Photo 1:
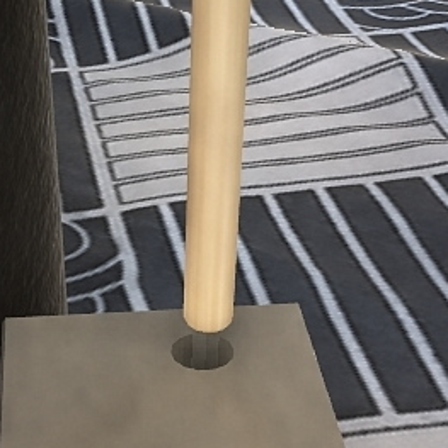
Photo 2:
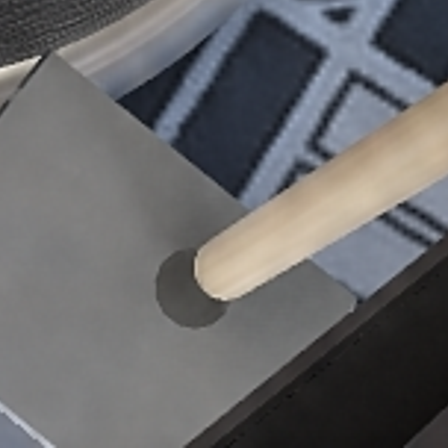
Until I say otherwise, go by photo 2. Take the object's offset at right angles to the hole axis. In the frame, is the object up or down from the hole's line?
It's up from the line in the frame.

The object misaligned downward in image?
No

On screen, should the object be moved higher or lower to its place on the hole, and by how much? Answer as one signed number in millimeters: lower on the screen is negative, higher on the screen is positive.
-1 mm

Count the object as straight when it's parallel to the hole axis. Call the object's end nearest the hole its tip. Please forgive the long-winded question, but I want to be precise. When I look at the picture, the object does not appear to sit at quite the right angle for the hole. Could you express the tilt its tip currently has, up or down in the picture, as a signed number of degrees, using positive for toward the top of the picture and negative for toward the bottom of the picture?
+2°

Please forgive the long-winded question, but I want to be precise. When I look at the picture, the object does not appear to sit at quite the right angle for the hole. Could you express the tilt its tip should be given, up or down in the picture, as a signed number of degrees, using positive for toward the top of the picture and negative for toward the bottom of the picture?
-2°

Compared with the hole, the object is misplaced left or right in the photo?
Right

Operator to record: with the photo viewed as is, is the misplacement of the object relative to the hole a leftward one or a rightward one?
Rightward
